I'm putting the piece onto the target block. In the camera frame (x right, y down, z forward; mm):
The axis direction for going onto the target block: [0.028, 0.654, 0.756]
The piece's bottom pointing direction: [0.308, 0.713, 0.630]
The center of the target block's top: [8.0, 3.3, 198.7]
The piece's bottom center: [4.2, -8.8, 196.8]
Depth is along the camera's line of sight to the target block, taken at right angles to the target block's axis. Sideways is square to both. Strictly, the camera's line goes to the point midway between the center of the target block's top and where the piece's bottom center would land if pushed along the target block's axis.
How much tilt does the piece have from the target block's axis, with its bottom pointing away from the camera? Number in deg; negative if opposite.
-7.3
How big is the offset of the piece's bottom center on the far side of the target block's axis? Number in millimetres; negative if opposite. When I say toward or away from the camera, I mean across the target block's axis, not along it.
8
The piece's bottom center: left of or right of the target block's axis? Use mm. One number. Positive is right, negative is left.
-4
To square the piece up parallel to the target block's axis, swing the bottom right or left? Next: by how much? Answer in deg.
16.4 deg left
